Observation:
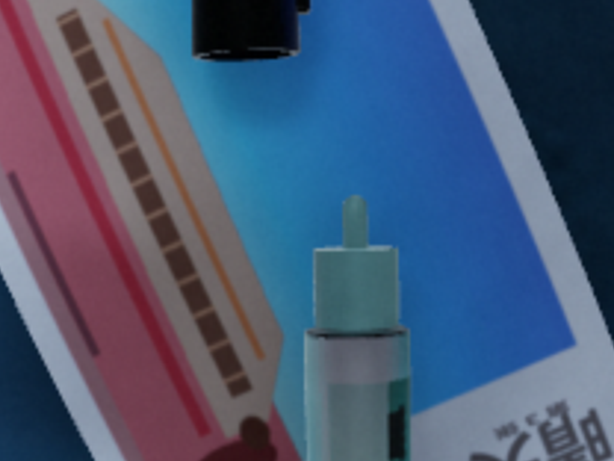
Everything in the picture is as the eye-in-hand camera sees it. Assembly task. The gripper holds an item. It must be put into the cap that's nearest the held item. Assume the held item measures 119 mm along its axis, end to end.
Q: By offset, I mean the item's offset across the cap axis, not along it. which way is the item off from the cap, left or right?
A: right
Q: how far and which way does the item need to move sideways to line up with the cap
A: 15.3 mm left
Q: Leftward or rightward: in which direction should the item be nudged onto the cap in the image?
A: Leftward
